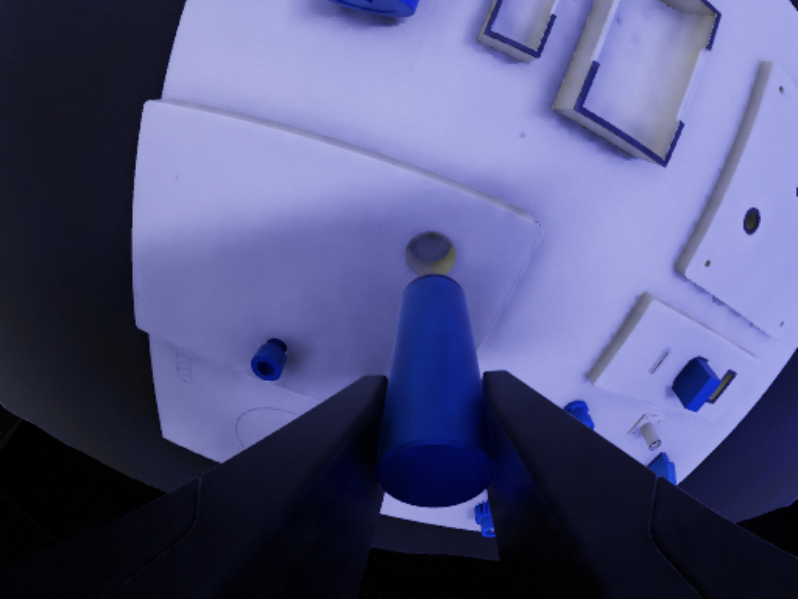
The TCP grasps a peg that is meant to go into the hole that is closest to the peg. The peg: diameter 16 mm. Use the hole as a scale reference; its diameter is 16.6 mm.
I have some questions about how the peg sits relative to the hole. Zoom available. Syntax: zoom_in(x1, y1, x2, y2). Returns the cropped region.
zoom_in(250, 160, 610, 520)
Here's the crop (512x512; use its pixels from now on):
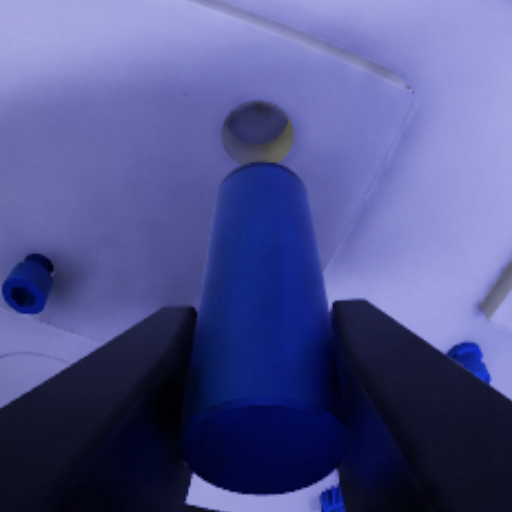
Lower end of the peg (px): (262, 203)
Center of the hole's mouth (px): (257, 135)
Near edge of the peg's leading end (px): (260, 160)
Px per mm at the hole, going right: 4.3
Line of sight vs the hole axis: 22°
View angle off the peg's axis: 28°
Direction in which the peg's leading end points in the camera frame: [0.07, -0.46, 0.89]
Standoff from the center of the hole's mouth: 36.8 mm
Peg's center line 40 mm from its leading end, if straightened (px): (266, 386)
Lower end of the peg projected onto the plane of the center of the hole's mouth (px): (259, 125)
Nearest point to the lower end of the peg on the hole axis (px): (259, 216)

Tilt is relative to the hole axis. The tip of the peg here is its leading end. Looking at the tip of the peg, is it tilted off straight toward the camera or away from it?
Away

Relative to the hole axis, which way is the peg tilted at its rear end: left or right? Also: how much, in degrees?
0°

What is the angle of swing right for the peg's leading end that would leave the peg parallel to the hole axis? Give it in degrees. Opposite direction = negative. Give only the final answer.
0
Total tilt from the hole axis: 2°
